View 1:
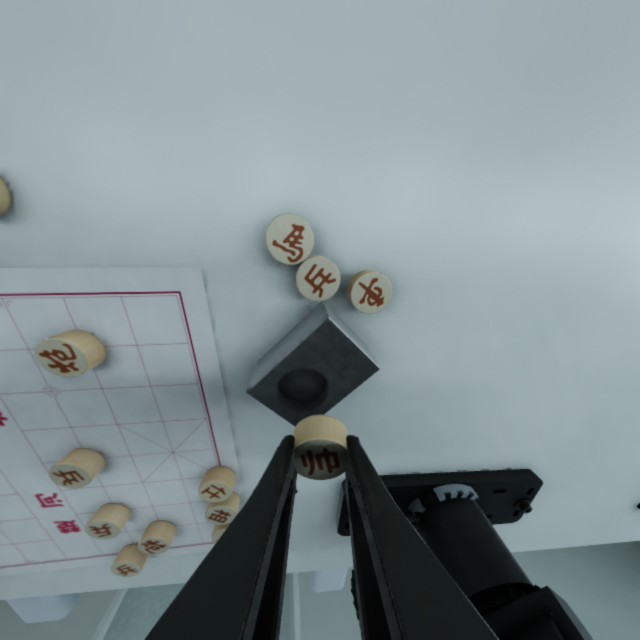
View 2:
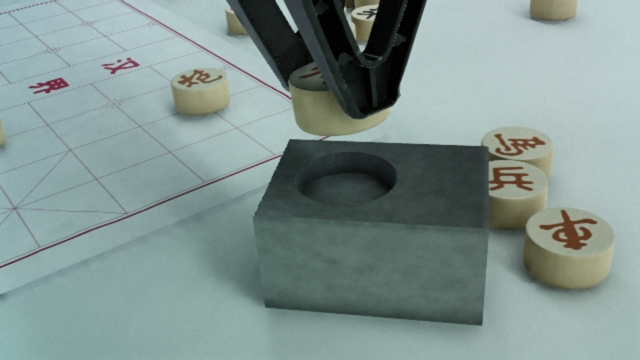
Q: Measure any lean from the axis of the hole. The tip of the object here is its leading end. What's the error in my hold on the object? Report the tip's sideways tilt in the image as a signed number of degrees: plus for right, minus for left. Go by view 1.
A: 5°

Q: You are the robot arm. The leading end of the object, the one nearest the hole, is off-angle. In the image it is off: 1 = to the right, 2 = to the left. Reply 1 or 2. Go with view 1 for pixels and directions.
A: 1

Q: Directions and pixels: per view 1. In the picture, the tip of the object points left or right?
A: right

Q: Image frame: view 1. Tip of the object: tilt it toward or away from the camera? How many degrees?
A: Away, 2°

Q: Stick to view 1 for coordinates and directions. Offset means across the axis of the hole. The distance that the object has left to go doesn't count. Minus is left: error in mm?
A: 7.4 mm

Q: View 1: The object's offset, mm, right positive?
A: 7.4 mm

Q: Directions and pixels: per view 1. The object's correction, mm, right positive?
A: -7.4 mm

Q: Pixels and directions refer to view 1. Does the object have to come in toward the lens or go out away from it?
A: in

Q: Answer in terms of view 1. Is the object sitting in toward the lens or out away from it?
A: out

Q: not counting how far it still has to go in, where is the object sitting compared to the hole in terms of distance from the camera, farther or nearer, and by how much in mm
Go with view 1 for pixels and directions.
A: farther, 5.4 mm
